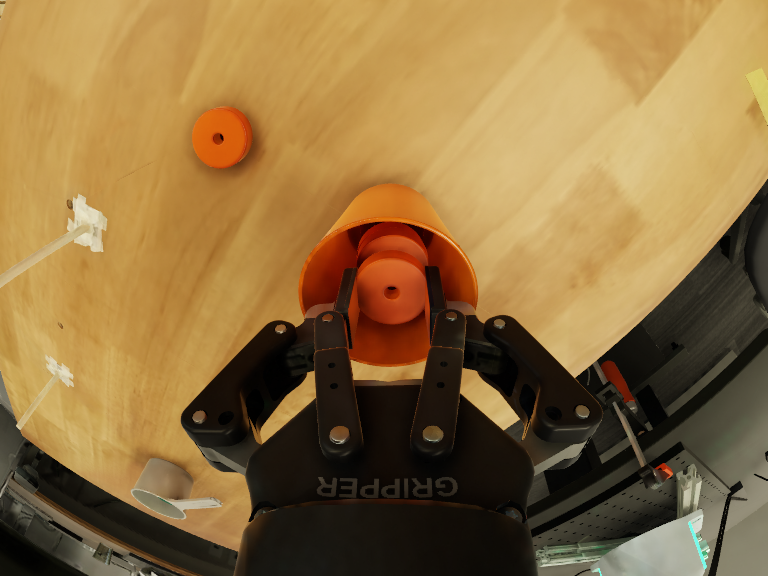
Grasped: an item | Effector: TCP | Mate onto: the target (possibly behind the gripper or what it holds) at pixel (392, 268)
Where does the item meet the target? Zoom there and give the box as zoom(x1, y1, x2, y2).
zoom(290, 200, 450, 360)
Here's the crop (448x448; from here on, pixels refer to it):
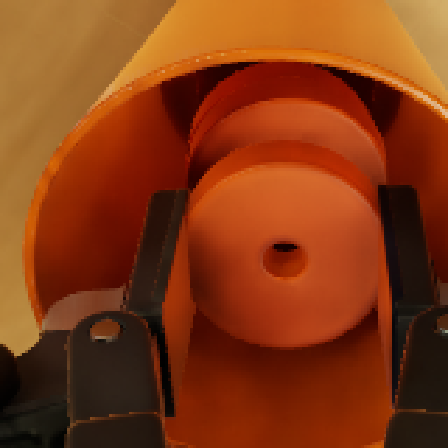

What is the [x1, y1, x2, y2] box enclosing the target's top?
[184, 98, 389, 276]

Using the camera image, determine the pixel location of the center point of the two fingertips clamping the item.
(285, 232)

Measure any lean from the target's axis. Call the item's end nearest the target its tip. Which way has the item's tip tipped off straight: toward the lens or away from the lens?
Away from the lens, by 4°.

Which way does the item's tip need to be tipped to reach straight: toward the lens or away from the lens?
Toward the lens, by 4°.

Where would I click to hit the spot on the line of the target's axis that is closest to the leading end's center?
(287, 201)

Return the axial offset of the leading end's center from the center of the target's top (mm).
3.3 mm

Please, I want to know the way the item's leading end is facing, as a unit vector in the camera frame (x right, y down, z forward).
[0.03, -0.48, 0.88]

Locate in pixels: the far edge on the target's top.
(286, 277)

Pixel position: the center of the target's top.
(287, 192)

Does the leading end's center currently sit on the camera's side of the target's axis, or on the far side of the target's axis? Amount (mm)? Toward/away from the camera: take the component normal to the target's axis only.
Far side, 6.7 mm
